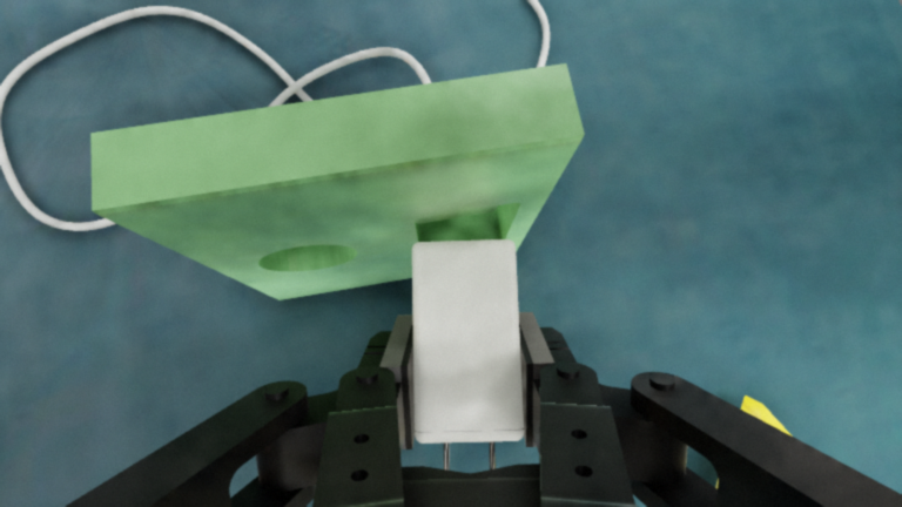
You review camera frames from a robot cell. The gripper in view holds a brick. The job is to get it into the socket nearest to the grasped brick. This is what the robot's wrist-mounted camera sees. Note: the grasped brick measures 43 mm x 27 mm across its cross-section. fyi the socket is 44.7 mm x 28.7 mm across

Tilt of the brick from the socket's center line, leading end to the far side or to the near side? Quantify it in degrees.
4° to the near side
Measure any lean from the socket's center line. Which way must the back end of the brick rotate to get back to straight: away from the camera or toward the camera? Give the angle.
Toward the camera, 4°
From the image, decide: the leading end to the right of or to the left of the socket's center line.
left
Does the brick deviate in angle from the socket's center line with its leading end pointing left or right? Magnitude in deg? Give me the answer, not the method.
9° right
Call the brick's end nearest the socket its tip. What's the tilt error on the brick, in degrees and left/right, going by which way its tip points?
9° right
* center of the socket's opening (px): [464, 233]
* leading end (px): [463, 252]
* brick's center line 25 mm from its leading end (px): [465, 337]
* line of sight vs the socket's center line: 75°
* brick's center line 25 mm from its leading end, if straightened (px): [478, 335]
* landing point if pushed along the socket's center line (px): [459, 232]
